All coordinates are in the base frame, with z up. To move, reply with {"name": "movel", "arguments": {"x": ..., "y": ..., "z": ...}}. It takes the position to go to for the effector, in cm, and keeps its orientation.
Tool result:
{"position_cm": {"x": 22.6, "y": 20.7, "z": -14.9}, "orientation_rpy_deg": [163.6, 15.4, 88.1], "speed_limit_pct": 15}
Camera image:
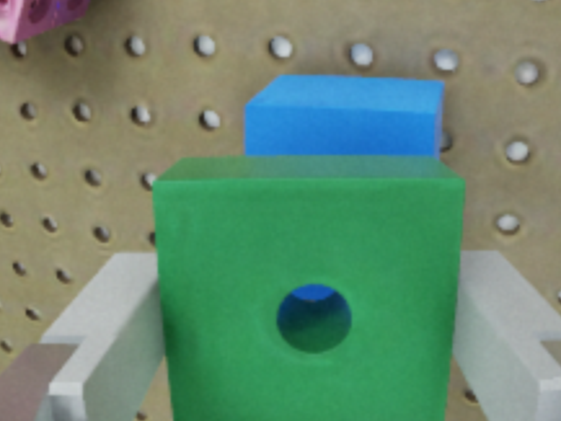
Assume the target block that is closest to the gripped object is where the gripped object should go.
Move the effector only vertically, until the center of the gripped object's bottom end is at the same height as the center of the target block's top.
{"name": "movel", "arguments": {"x": 22.6, "y": 20.7, "z": -17.4}}
